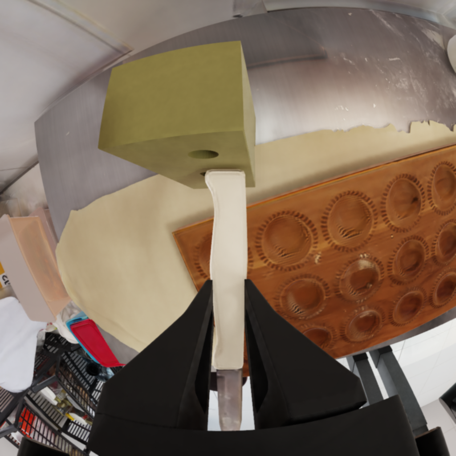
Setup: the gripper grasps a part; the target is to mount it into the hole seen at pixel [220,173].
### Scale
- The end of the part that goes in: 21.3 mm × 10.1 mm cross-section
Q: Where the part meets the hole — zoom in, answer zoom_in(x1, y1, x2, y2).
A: zoom_in(150, 130, 330, 310)
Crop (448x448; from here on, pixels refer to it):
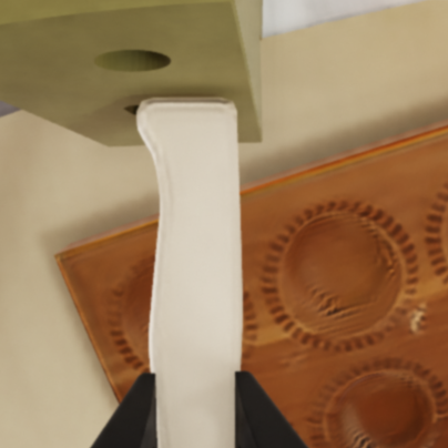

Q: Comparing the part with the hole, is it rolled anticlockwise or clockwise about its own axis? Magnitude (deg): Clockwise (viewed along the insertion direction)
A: clockwise, 10.4°

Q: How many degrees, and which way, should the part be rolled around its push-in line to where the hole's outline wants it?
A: 10.4° counterclockwise.

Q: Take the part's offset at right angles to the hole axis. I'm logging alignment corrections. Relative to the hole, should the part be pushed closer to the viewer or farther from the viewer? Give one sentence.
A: It should be pushed farther from the viewer.

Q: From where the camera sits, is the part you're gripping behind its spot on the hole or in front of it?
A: In front

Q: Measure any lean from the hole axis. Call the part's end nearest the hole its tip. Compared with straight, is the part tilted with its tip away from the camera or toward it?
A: It's tilted with its tip away from the camera.

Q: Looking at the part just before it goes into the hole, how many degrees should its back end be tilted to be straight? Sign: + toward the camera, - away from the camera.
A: -7.2°
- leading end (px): (188, 101)
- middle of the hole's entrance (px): (176, 109)
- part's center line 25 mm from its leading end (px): (188, 218)
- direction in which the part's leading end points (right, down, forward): [0.00, -1.00, 0.09]
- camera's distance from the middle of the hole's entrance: 13.6 cm
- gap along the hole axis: 1.8 mm
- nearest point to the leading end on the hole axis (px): (176, 116)
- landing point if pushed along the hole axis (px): (188, 93)
